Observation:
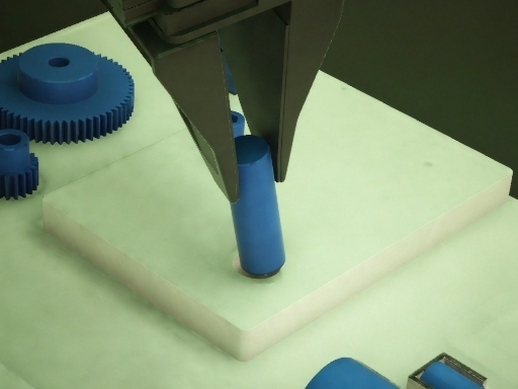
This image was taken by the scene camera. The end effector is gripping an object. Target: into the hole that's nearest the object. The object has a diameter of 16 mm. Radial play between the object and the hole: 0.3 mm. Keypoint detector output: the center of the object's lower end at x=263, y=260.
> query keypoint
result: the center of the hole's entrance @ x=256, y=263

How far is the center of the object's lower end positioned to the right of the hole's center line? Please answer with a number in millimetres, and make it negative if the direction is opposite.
2
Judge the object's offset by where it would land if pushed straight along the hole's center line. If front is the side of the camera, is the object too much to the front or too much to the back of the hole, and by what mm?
Too much to the front, 4 mm.
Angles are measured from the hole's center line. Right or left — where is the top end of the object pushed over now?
It is pushed over to the left.
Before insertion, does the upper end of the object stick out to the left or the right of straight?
left
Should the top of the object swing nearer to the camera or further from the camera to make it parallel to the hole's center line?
Further
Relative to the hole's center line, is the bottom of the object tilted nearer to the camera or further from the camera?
Further
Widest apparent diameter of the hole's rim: 48 px
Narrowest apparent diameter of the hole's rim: 28 px
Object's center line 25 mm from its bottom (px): x=254, y=206
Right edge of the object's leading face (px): x=285, y=259
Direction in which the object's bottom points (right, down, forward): [0.12, 0.75, 0.65]
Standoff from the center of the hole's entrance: 4 mm
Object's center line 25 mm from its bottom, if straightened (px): x=267, y=200
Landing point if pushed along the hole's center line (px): x=262, y=270
